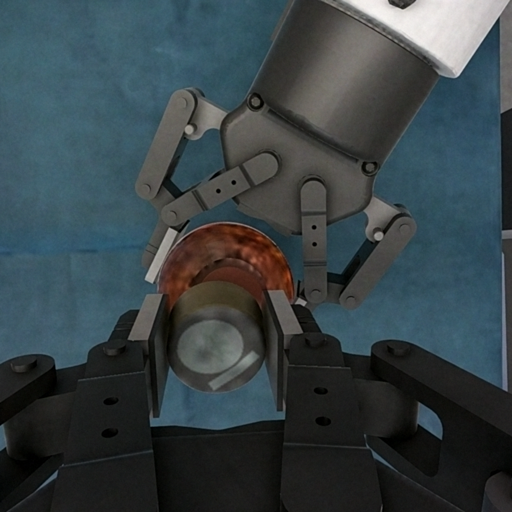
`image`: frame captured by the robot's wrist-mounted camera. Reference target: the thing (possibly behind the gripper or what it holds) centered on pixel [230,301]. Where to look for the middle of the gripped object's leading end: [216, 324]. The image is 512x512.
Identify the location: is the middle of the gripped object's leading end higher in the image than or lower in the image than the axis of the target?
Lower
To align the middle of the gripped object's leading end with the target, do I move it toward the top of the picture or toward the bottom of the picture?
Up
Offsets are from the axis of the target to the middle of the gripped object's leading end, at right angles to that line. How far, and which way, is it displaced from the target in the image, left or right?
5.4 mm left
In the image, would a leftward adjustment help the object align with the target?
No
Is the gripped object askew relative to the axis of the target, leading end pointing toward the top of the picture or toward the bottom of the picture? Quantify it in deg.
Up, 18 degrees
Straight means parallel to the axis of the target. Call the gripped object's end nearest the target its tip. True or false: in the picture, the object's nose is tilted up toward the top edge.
True
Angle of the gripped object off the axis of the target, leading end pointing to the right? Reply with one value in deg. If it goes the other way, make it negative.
0
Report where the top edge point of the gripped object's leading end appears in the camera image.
[216, 280]
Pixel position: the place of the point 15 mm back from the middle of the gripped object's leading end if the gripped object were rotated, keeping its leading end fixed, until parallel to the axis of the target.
[216, 331]
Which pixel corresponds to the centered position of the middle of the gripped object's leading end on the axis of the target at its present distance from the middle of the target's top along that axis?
[232, 307]
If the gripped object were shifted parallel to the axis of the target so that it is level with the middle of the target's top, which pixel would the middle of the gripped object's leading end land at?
[215, 316]
